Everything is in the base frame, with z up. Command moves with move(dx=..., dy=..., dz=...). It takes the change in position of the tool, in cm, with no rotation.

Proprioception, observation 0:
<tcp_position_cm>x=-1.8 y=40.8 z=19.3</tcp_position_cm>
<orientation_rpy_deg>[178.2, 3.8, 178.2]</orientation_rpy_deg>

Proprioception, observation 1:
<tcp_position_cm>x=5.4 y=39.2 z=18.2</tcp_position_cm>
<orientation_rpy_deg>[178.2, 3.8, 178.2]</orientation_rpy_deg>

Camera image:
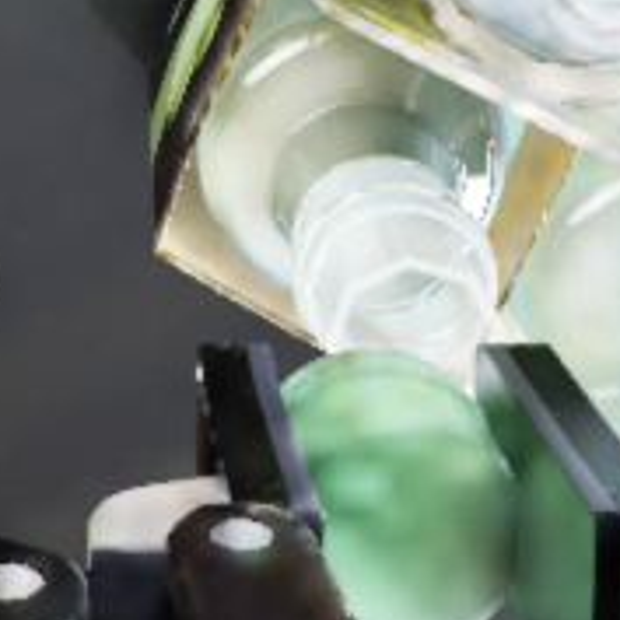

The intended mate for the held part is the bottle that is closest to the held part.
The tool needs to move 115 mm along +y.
move(dx=0.0, dy=11.5, dz=0.0)

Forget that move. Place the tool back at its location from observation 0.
move(dx=-7.2, dy=1.6, dz=1.1)
